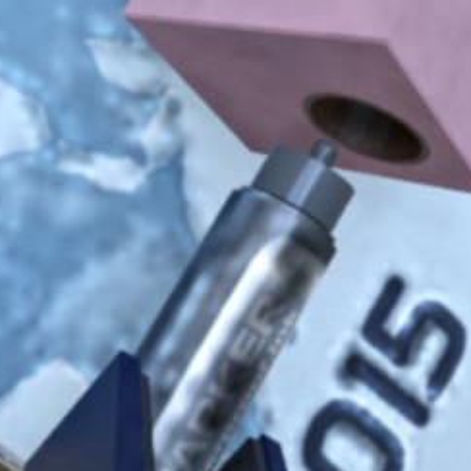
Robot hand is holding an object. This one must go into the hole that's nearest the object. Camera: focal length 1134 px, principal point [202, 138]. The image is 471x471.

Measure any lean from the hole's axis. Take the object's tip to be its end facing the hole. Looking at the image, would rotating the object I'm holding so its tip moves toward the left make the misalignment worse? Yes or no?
No
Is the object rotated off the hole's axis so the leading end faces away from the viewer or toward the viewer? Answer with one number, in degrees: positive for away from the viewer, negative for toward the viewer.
-8
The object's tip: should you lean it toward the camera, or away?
away
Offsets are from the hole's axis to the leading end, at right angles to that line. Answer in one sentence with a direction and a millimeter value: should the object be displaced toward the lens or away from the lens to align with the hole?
It should be displaced 9.0 mm away from the lens.
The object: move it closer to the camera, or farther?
Farther
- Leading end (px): [330, 140]
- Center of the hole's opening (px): [364, 130]
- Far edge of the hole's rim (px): [355, 149]
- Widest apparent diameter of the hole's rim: 121 px
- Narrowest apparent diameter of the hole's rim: 45 px
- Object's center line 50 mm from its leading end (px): [181, 398]
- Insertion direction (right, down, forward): [0.42, -0.85, 0.31]
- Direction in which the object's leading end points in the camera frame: [0.51, -0.84, 0.17]
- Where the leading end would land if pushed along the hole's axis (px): [348, 101]
